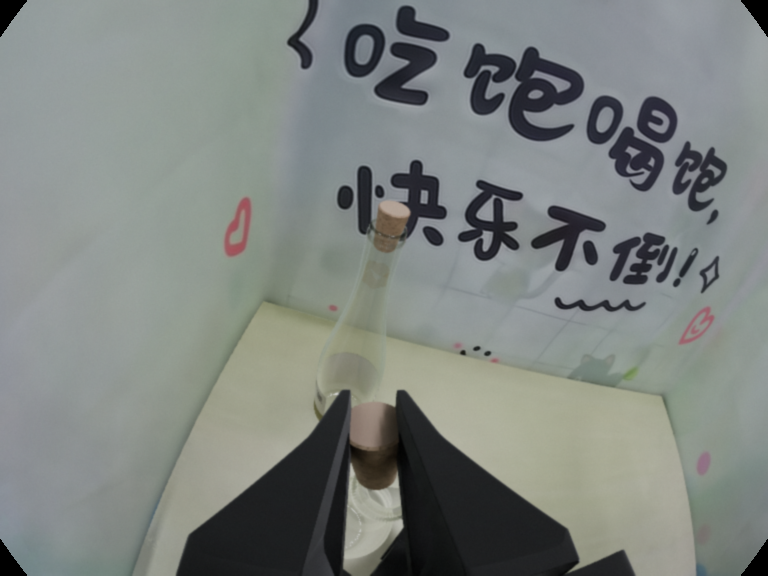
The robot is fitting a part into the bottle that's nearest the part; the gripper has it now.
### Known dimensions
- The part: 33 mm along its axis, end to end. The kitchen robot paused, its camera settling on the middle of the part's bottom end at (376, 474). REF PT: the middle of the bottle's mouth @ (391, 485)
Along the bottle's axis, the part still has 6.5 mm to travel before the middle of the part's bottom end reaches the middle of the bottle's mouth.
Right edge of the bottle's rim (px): (415, 485)
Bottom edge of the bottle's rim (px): (391, 509)
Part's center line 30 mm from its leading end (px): (373, 429)
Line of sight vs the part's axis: 32°
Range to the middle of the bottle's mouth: 14.4 cm
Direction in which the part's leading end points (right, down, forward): [0.01, 0.91, 0.41]
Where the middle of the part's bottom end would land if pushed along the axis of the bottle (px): (373, 477)

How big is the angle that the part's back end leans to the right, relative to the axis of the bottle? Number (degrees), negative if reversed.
-13

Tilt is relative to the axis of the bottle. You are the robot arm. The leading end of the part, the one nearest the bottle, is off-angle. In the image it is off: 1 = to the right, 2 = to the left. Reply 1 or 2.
1

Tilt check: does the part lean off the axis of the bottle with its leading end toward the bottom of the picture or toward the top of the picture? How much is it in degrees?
Down, 19°

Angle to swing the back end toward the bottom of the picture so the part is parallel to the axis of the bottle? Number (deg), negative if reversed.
19

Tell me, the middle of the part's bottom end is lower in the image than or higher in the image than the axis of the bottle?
Higher
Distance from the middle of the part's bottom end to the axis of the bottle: 8.5 mm
